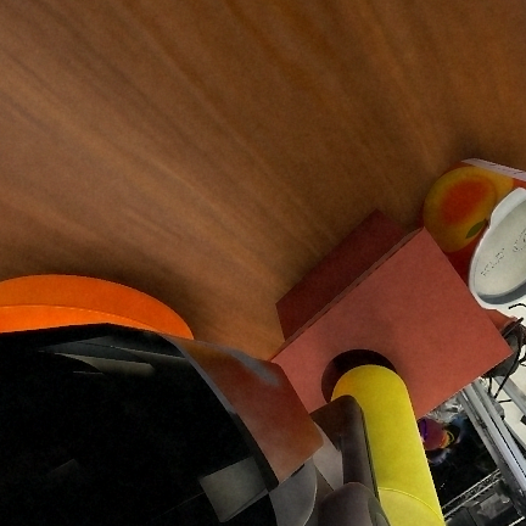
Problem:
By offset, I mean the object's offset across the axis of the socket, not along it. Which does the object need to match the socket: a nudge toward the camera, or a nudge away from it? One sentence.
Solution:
It needs a nudge toward the camera.
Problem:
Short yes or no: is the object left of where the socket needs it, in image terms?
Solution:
No
